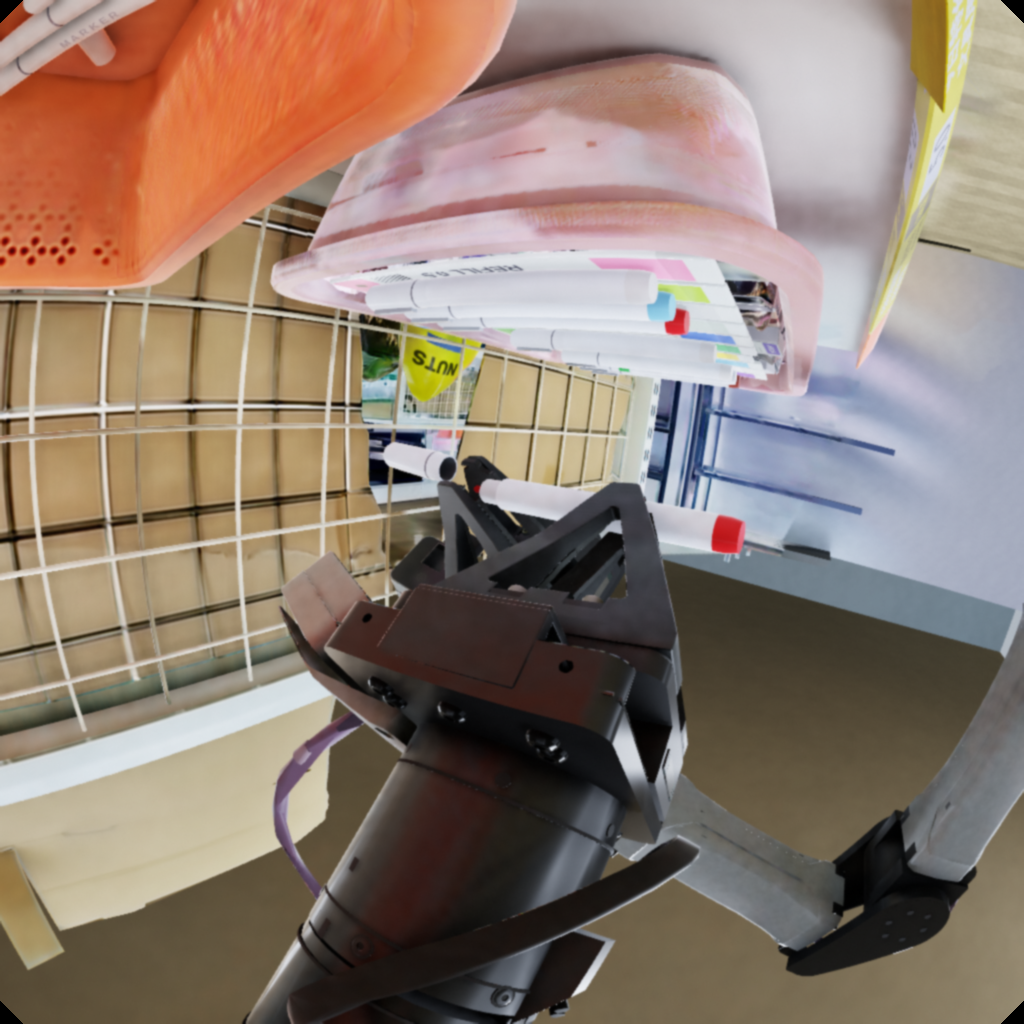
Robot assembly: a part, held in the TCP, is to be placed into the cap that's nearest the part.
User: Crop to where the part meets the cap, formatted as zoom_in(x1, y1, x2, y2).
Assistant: zoom_in(390, 420, 530, 560)
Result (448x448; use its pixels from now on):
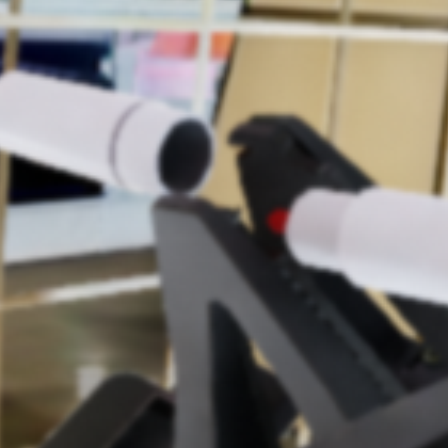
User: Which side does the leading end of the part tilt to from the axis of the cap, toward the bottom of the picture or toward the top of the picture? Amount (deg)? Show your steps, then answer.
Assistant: Leading end at (270, 219)
20 mm back along its center line: (382, 239)
If it were straight, that would be at (385, 253)
The difference has a component of 12.7 px toward the top of the picture
At about 7.67 px/mm, that's 12.7 / 7.67 = 1.7 mm
Its back end leans asin(1.7 / 20) = 5° that way, so its leading end points toward the bottom of the picture
Answer: Down, 5 degrees
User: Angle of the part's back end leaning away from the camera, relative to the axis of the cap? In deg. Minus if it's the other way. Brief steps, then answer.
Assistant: If it were straight, the part would be seen about 51° from end-on
It's seen about 48° from end-on
Its back end leans 51 - 48 = 3° nearer to the camera, so its leading end points further from the camera
Answer: -3
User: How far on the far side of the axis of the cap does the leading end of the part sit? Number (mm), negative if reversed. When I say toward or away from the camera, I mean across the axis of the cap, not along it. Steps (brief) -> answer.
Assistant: Leading end at (270, 219), cap at (185, 157)
Gap along the axis ≈ 20.2 mm
Pushed straight in, it lands at (167, 189)
Its miss has a component of 8.3 px nearer to the camera
Scale that way ≈ 4.59 px/mm
Offset = 8.3 / 4.59 = 1.8 mm
Answer: -1.8
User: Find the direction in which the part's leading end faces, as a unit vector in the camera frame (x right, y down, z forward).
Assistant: [-0.78, -0.16, 0.61]
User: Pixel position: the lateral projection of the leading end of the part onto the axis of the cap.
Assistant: (288, 185)
